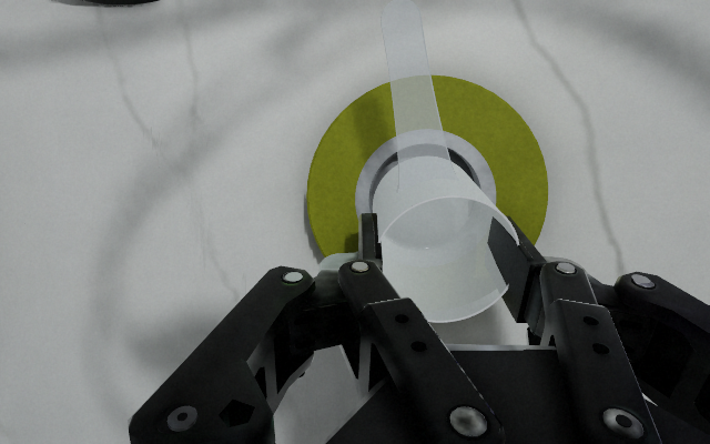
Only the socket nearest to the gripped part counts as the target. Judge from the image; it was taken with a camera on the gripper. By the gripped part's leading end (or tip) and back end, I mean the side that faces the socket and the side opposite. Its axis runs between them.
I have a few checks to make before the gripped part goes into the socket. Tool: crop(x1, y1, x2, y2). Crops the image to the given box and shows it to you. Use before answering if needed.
crop(310, 100, 530, 320)
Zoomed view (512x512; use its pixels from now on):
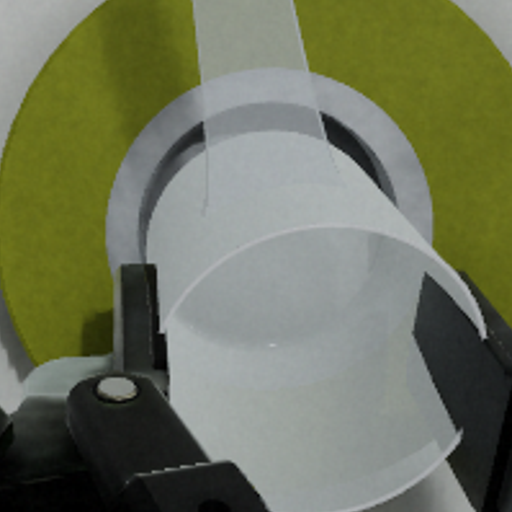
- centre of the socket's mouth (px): x=267, y=234
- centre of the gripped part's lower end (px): x=264, y=244
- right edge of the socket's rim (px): x=399, y=236
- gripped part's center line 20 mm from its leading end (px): x=283, y=292
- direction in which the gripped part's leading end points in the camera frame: [-0.01, -0.43, 0.90]
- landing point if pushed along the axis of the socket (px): x=261, y=236
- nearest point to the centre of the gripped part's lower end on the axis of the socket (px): x=270, y=241
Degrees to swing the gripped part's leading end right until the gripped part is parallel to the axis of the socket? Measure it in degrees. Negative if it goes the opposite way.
5
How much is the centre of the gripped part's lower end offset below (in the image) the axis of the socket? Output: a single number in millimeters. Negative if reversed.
0.4
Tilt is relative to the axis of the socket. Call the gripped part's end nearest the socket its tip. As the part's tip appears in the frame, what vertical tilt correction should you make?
Tip tilted down
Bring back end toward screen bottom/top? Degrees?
Toward screen top, 13°
